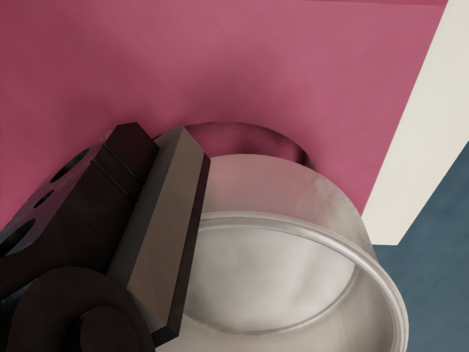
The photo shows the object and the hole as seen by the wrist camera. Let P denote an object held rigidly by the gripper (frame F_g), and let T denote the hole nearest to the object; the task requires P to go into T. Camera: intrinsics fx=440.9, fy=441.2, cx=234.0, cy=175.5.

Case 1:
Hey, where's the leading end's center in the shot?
(247, 255)
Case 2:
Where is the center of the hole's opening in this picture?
(214, 212)
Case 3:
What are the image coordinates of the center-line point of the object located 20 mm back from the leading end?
(243, 338)
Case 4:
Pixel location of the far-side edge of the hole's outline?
(227, 275)
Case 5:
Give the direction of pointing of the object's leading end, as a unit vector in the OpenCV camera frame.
[0.06, -0.51, 0.86]
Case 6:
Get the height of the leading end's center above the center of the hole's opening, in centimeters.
1.50 cm
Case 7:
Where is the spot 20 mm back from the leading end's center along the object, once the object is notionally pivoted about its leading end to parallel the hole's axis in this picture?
(267, 350)
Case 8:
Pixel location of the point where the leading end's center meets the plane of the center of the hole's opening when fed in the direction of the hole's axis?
(235, 202)
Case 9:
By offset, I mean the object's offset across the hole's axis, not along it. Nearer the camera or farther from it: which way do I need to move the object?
Farther from it.
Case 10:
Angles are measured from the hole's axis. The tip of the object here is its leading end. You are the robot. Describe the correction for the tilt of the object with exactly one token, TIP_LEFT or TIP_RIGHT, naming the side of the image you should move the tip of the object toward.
TIP_LEFT
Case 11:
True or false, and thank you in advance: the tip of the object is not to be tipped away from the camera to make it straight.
True
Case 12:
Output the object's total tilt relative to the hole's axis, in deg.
15.9 degrees
